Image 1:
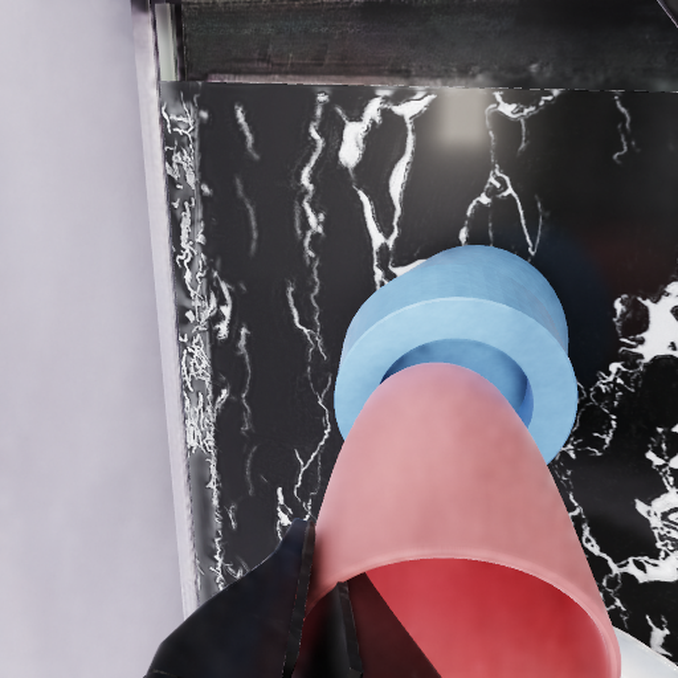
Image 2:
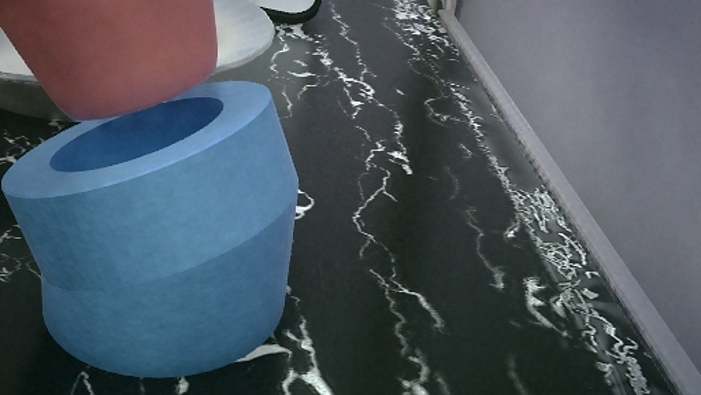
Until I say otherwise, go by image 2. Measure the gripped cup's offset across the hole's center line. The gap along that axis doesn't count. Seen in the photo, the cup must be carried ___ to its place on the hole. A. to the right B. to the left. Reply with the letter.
B

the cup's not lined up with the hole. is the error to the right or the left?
to the right

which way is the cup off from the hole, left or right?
right

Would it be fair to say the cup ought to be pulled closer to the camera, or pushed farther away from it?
pushed

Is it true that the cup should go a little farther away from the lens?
Yes

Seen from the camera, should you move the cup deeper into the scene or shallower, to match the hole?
Deeper
